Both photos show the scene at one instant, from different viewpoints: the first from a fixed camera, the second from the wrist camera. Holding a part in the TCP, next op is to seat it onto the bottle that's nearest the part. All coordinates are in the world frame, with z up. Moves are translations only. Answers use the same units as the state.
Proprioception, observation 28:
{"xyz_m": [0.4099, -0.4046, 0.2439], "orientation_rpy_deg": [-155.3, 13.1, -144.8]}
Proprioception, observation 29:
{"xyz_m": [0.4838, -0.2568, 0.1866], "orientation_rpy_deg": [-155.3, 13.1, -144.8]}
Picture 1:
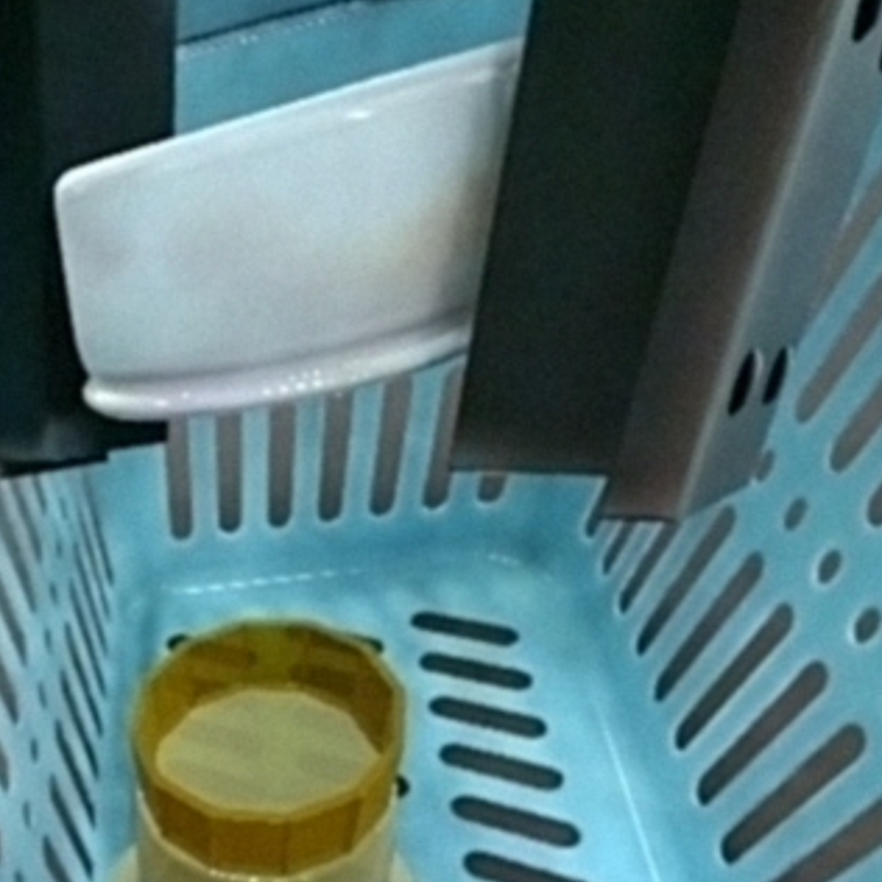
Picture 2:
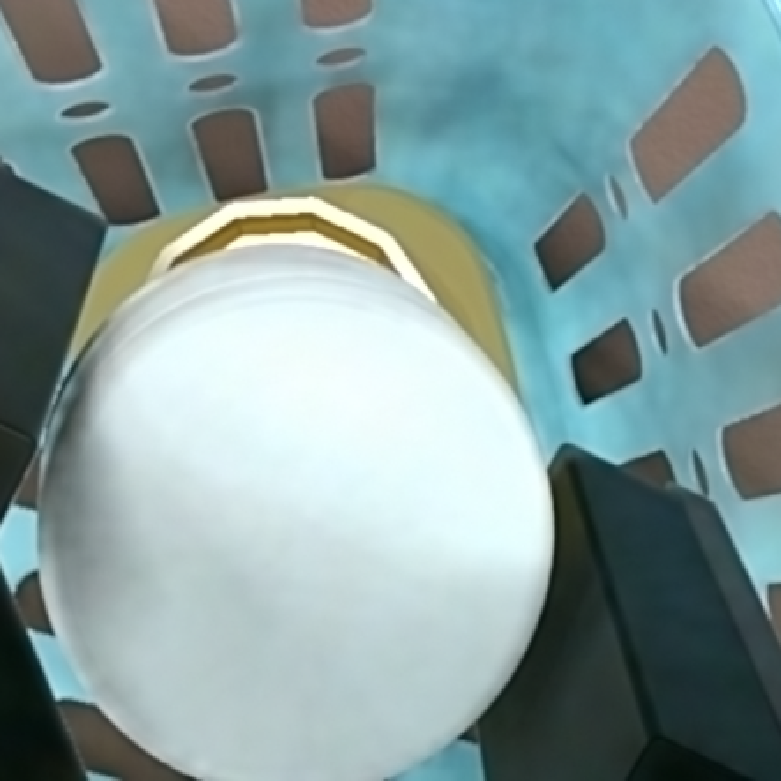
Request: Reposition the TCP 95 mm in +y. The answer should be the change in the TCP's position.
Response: [0.0000, 0.0950, 0.0000]
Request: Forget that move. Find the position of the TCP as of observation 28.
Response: [0.4099, -0.4046, 0.2439]
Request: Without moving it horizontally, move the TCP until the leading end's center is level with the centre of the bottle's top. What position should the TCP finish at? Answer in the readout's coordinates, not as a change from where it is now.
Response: [0.4838, -0.2568, 0.1519]
